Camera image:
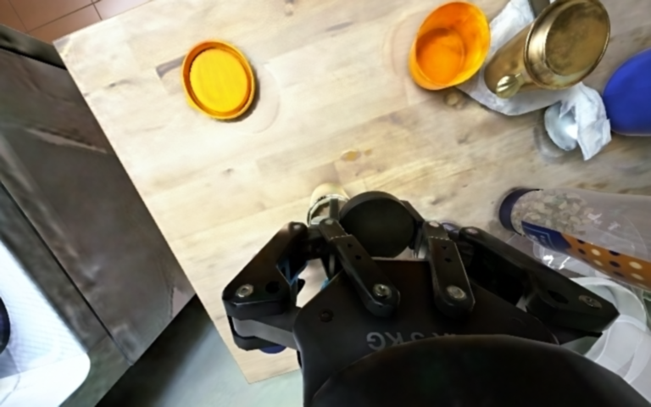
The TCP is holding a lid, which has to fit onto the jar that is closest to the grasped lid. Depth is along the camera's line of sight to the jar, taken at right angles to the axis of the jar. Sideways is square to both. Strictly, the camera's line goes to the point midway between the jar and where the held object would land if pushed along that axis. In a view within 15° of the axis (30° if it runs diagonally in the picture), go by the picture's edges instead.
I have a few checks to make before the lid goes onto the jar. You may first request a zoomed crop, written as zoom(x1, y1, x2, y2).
zoom(270, 120, 470, 320)
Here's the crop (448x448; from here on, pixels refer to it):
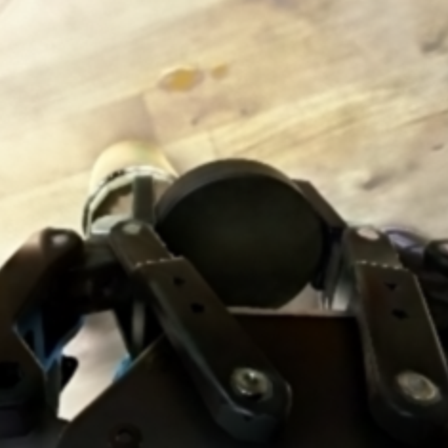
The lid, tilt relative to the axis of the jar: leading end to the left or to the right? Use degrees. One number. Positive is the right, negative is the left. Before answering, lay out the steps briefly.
Leading end at [228, 232]
10 mm back along its center line: [234, 248]
If it were straight, that would be at [236, 243]
The difference has a component of 3.9 px to the left
At about 3.41 px/mm, that's 3.9 / 3.41 = 1.1 mm
Its tail end leans asin(1.1 / 10) = 6° that way, so its leading end points to the right
Answer: 6
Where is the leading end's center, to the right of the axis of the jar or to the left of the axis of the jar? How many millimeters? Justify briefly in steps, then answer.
Leading end at [228, 232], jar at [142, 232]
Gap along the axis ≈ 29.2 mm
Pushed straight on, it lands at [210, 206]
Its miss has a component of 72.1 px to the right
Scale that way ≈ 2.63 px/mm
Offset = 72.1 / 2.63 = 27.4 mm
Answer: 27.4 mm right
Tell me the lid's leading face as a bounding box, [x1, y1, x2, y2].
[149, 157, 310, 297]
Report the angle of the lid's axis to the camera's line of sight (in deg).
30
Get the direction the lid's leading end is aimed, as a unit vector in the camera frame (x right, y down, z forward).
[0.04, -0.38, 0.92]
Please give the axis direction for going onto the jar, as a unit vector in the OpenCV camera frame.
[-0.02, -0.24, 0.97]
